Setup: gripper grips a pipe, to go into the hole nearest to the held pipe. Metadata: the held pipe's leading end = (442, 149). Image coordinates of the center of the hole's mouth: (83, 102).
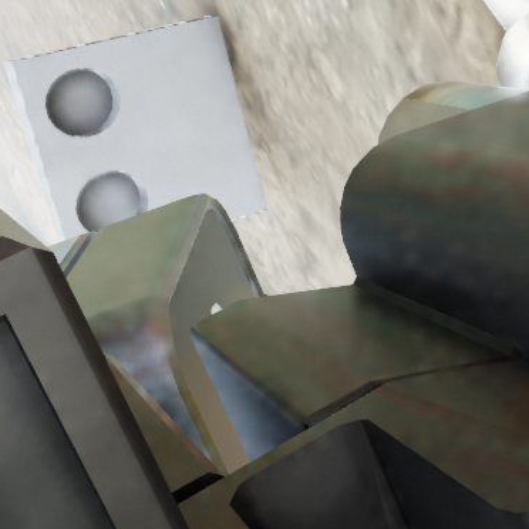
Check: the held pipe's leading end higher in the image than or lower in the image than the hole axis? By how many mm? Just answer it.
3.3 mm lower
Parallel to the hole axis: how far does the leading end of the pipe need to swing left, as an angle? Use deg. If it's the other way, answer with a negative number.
4
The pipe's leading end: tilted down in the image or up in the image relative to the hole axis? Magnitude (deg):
3° up
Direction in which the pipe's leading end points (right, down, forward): [-0.46, -0.17, 0.87]
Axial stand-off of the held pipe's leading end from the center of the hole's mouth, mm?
Can't tell exactly from nearly end-on: roughly 268 to 317 mm. A side view would help.
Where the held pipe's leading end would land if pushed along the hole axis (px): (74, 111)
